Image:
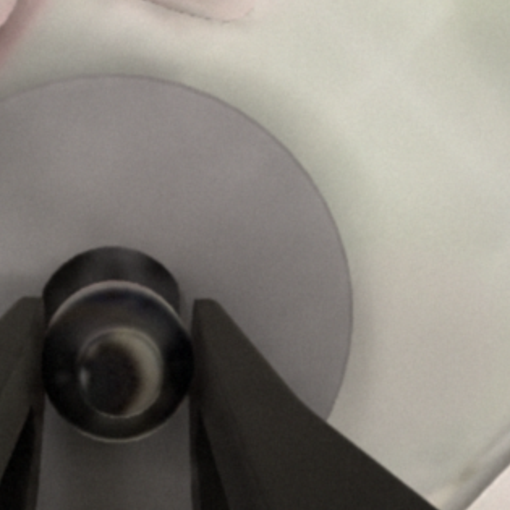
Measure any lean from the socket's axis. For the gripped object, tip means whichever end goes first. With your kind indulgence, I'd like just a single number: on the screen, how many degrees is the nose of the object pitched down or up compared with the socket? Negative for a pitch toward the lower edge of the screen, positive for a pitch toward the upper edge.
-10°

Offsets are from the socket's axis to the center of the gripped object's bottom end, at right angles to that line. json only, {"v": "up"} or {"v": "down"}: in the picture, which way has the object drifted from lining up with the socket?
{"v": "down"}
